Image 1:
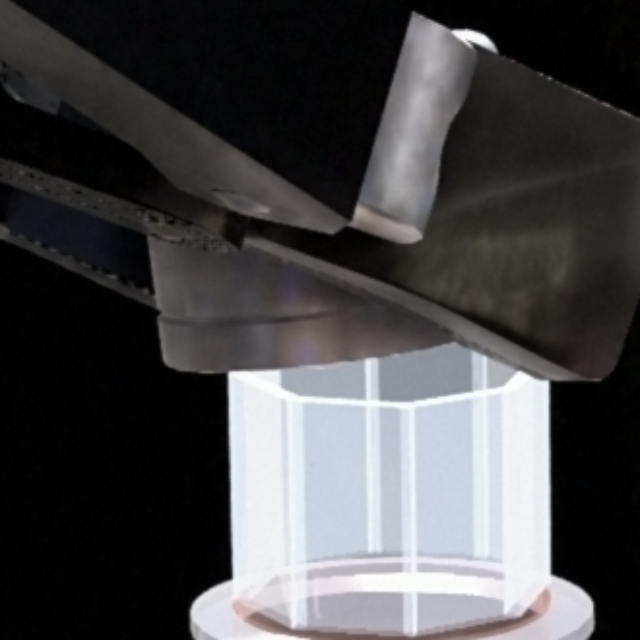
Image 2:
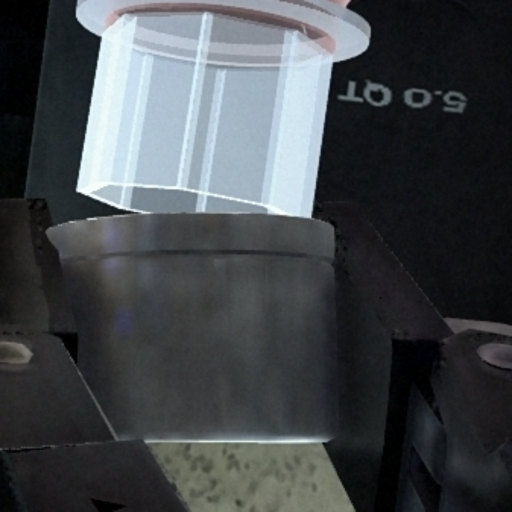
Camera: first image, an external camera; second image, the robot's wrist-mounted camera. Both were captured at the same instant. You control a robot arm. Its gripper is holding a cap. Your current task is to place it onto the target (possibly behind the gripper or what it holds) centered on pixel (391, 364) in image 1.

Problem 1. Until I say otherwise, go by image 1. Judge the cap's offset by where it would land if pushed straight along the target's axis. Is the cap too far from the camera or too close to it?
Too close to the camera, by 3.0 mm.
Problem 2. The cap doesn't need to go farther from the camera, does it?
Yes, it does.
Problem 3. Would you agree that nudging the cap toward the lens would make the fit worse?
Yes
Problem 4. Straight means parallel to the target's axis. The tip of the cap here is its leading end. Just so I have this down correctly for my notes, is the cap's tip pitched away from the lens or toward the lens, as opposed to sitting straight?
Toward
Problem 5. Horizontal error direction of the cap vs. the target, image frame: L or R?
L
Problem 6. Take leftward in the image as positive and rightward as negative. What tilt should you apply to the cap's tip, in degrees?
8°
